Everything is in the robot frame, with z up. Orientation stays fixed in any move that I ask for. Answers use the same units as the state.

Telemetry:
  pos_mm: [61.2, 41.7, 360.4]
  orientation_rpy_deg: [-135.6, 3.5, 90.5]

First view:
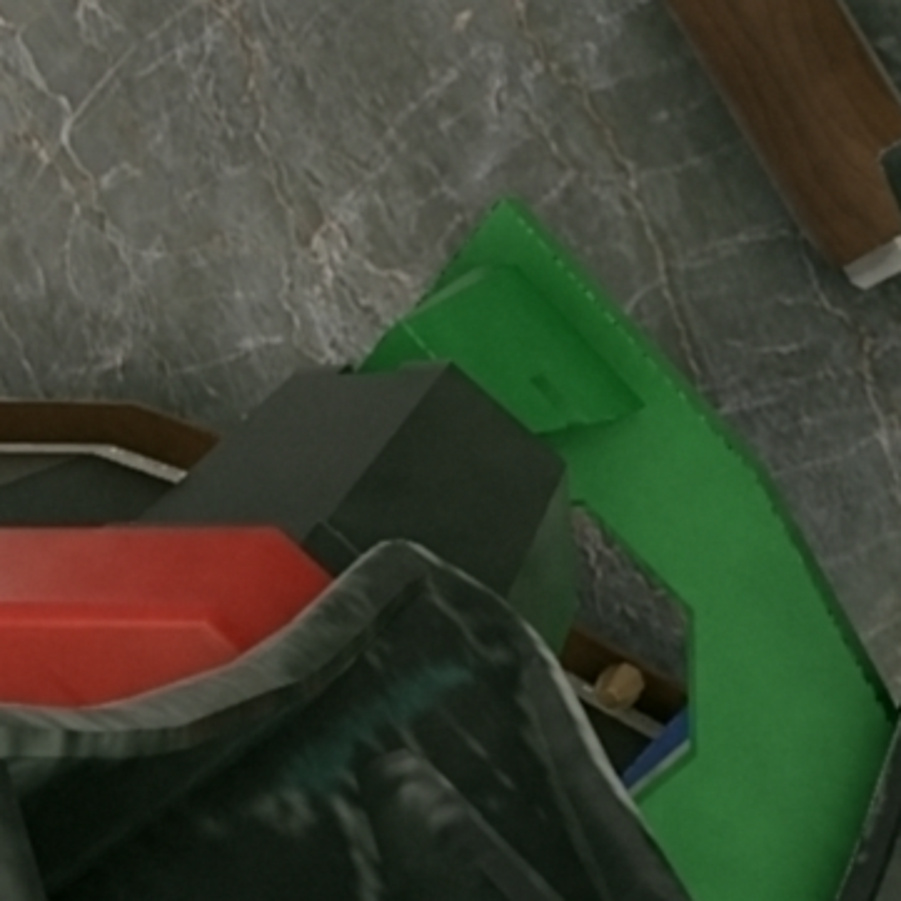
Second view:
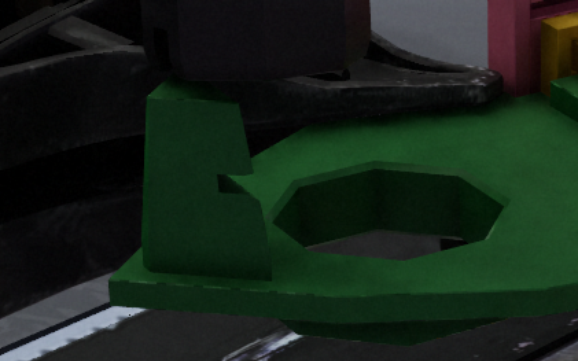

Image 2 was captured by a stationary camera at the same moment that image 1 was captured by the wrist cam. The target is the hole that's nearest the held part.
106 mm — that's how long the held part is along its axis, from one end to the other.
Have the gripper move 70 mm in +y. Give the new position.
[61.2, 111.7, 360.4]
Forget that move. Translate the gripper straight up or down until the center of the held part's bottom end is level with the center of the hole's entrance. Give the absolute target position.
[61.2, 41.7, 321.7]
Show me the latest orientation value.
[-135.6, 3.5, 90.5]
